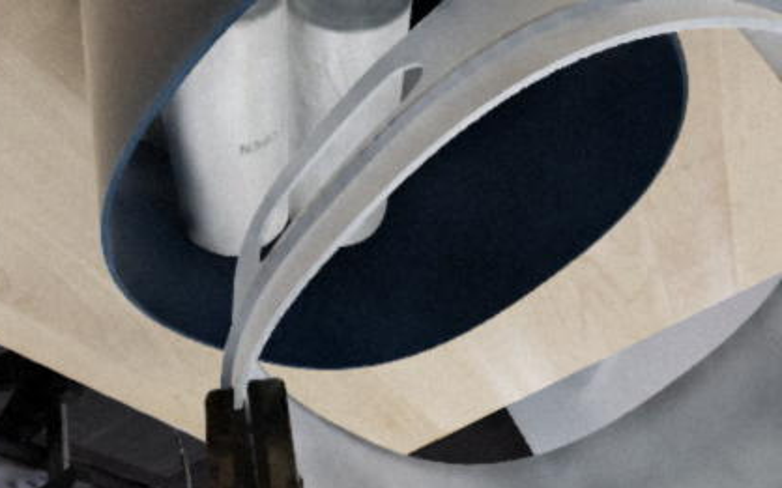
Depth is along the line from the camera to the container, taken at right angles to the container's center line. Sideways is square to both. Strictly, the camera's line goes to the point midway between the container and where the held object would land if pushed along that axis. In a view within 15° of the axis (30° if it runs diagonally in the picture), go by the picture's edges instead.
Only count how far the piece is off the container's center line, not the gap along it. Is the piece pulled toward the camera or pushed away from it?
pushed

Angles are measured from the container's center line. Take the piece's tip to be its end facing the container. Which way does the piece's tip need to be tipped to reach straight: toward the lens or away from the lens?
Toward the lens, by 17°.

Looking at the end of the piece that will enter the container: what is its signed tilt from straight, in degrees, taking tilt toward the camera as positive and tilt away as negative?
-17°

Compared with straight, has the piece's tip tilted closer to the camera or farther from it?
Farther from the camera.

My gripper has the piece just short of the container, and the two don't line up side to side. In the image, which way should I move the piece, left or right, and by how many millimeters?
Left, 17.2 mm
